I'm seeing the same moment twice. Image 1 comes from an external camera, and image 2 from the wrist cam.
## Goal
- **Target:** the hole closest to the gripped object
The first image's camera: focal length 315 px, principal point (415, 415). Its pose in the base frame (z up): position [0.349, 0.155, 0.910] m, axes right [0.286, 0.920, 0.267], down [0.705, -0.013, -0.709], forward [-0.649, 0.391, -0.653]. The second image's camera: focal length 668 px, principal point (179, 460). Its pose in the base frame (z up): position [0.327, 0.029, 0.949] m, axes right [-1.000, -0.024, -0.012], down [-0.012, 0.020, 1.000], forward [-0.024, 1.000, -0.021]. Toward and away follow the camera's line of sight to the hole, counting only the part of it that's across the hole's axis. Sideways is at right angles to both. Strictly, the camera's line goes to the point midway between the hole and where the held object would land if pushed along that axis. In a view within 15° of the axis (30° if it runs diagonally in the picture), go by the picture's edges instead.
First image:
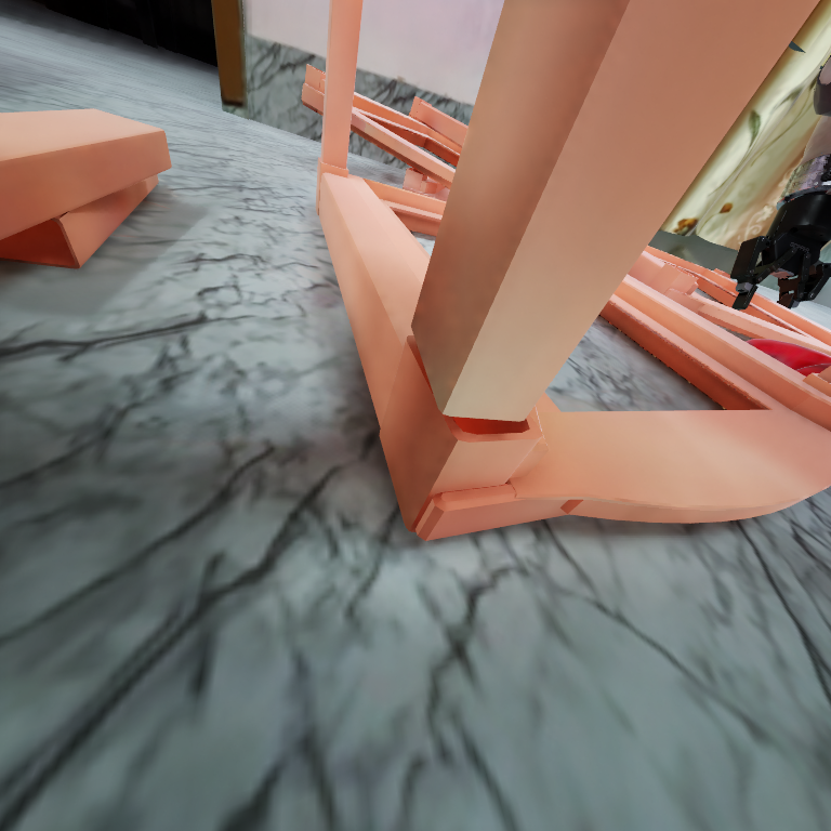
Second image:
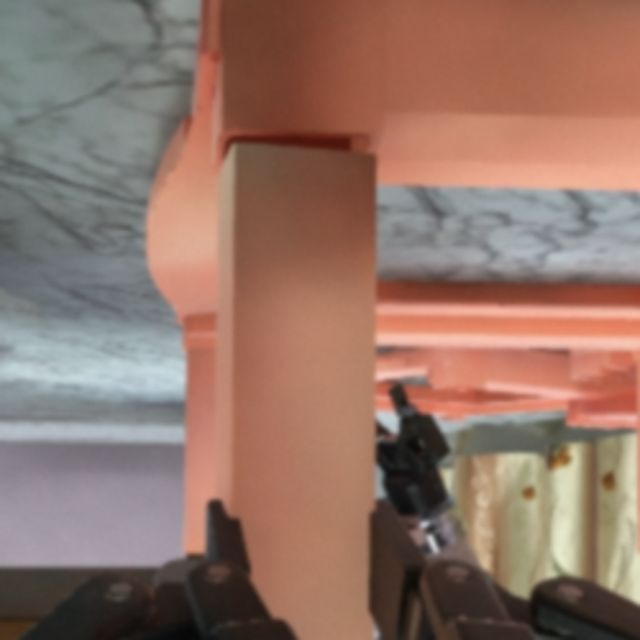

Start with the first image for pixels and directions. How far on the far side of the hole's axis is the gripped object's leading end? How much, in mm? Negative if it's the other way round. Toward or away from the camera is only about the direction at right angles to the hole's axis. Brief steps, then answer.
The first image: leading end at (461, 365), hole at (467, 381)
The second image: leading end at (294, 166), hole at (293, 155)
Let g be the gap along the axis, d the offset away from the first image's camera, and s the offset to the right in the first image
s ≈ -3.1 mm
In the first image it looks 2.6 mm out along the axis: 0.85 g + 0.52 d + 0.01 s = 2.6
In the second image it looks 0.2 mm across the axis (right is positive): 0.66 d - 0.75 s = 0.2
Solving: g = 5.1 mm, d = -3.2 mm
Final answer: -3.2
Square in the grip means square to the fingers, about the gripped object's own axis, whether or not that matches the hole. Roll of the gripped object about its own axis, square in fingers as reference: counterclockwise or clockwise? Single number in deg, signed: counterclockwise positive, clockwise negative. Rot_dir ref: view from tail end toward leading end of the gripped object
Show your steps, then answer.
Across its leading end, its midline runs from (422, 360) to (496, 370)
Square in the fingers, that would run from (423, 364) to (494, 367)
So it's rolled about 7° clockwise
Final answer: -7
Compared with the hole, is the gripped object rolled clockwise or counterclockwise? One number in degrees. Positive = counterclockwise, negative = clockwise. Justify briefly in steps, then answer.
Across its leading end, its midline runs from (422, 360) to (496, 370)
Matched to the hole, that would run from (423, 363) to (494, 367)
So it's rolled about 7° clockwise
Final answer: -7
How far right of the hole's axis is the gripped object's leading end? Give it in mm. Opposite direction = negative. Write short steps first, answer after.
Leading end at (461, 365), hole at (467, 381)
Gap along the axis ≈ 5.0 mm
Pushed straight in, it lands at (453, 382)
Its miss has a component of 12.1 px left
Scale that way ≈ 3.96 px/mm
Offset = 12.1 / 3.96 = 3.1 mm
Final answer: -3.1
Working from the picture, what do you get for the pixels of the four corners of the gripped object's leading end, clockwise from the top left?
(409, 322), (474, 333), (527, 422), (440, 415)
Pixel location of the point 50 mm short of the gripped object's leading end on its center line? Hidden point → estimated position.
(593, 68)
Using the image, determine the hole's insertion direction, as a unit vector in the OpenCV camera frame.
[-0.27, 0.71, 0.65]
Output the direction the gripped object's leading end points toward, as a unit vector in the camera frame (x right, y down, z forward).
[-0.27, 0.71, 0.65]
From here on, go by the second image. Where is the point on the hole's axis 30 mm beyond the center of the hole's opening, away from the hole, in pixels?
(292, 271)
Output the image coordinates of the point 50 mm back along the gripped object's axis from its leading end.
(293, 365)
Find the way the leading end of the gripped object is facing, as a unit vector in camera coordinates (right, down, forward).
[0.01, -1.00, 0.02]
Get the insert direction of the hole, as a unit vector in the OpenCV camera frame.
[0.01, -1.00, 0.02]
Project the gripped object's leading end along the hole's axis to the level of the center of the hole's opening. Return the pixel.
(294, 147)
